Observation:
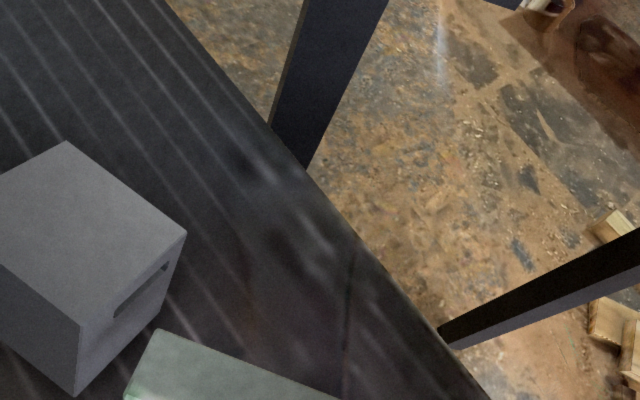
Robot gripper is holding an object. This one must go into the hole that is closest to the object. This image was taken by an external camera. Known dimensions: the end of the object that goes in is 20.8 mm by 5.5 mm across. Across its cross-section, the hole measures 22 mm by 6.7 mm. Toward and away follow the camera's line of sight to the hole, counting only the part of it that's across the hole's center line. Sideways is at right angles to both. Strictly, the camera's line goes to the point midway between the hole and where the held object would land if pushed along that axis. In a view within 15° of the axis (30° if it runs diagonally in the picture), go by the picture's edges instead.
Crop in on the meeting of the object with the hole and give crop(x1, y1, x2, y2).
crop(0, 100, 300, 400)
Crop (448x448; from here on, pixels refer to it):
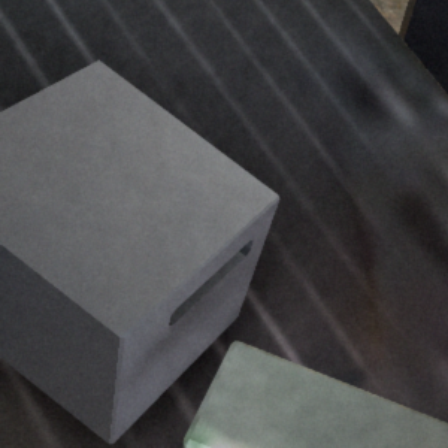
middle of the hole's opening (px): (213, 280)
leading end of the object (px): (206, 390)
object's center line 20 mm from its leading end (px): (311, 431)
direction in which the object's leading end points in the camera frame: [-0.93, -0.38, -0.04]
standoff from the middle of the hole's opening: 12.6 mm
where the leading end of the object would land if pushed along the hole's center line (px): (150, 347)

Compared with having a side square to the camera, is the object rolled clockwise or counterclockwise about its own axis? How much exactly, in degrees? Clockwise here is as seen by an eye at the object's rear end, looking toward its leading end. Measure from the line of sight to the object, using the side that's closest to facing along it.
clockwise, 22°

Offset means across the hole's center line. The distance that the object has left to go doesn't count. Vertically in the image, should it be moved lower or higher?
Higher

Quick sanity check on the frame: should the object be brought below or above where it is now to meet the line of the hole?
Above

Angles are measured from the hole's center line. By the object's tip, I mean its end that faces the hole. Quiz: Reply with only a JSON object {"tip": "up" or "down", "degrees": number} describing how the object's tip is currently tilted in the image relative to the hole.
{"tip": "down", "degrees": 15}

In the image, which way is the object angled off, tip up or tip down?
Tip down
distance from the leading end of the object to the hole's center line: 15.5 mm
